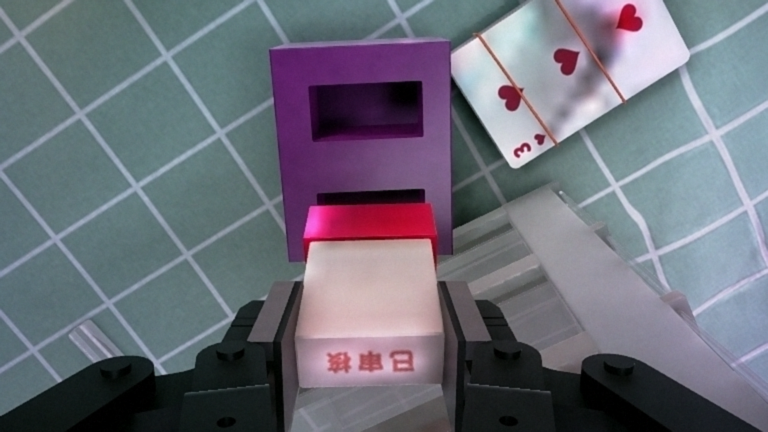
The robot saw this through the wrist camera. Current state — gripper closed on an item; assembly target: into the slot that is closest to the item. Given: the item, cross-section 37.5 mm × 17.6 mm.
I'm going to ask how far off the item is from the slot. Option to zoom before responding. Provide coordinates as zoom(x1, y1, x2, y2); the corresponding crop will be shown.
zoom(220, 70, 560, 410)
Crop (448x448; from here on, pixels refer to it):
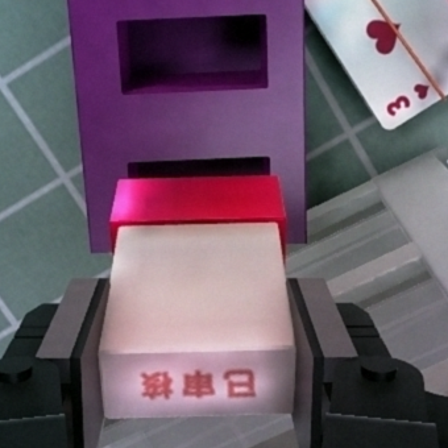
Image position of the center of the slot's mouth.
(200, 193)
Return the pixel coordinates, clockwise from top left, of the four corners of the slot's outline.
(126, 162), (270, 156), (271, 223), (132, 229)
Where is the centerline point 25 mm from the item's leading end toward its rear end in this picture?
(198, 264)
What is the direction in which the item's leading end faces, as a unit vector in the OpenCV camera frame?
[-0.01, -0.45, 0.89]
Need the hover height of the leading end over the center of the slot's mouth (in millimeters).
35.8 mm
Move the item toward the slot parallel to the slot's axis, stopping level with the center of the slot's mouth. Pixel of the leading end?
(199, 168)
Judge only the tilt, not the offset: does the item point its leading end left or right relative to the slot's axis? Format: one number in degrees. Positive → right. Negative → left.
0
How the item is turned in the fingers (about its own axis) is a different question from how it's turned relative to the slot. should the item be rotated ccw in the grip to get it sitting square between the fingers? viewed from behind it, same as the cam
no
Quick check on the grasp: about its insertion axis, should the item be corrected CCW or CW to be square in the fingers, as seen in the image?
CW
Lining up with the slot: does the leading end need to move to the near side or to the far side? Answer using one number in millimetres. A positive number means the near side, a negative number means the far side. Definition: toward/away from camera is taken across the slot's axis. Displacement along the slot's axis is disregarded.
-7.2
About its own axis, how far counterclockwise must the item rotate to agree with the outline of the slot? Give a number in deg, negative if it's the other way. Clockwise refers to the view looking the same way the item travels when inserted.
1
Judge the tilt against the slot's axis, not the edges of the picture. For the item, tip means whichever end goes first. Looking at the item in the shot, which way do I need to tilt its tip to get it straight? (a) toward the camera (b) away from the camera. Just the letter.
b
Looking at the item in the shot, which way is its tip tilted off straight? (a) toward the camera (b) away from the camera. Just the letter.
a
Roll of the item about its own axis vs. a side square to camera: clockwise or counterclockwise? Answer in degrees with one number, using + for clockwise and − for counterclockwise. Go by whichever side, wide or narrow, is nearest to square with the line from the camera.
-2
